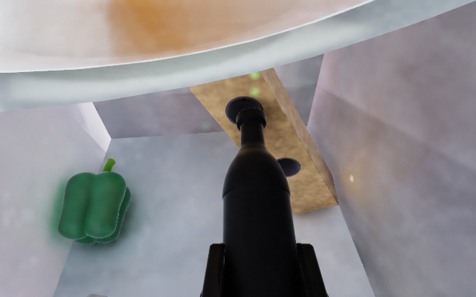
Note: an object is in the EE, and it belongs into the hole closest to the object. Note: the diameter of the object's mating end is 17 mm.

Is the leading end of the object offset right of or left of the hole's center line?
right
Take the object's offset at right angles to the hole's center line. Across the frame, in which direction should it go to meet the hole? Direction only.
left
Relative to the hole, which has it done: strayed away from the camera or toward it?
toward
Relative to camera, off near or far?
Near
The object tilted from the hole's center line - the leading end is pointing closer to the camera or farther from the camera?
closer
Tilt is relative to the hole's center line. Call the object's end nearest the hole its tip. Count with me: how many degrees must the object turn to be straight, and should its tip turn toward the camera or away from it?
9.2 degrees, away from the camera.
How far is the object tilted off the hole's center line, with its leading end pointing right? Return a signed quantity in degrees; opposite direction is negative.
-5.4
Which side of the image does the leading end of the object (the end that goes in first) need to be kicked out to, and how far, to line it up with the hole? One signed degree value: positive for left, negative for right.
-5.4°
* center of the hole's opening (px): (244, 112)
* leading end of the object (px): (250, 116)
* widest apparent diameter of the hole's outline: 34 px
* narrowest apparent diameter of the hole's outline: 26 px
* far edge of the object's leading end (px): (249, 126)
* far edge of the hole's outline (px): (243, 124)
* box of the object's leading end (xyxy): [236, 106, 265, 126]
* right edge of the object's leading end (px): (265, 116)
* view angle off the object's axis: 49.2°
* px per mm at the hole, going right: 1.7
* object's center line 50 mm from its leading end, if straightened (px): (246, 189)
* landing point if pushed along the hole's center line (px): (251, 111)
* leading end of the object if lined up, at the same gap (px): (243, 117)
